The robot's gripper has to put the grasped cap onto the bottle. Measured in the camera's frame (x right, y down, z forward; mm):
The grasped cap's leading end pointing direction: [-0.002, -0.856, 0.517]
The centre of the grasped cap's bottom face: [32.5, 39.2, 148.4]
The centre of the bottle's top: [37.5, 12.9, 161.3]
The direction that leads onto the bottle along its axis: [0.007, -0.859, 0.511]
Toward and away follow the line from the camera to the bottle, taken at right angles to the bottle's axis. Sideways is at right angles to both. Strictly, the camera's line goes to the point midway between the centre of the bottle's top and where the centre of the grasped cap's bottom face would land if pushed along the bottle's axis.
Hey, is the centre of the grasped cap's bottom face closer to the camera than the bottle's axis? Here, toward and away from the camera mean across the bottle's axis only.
No

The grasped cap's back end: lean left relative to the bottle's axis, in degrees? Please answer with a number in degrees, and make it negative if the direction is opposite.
-1

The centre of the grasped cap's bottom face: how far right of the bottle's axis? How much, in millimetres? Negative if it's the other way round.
-5
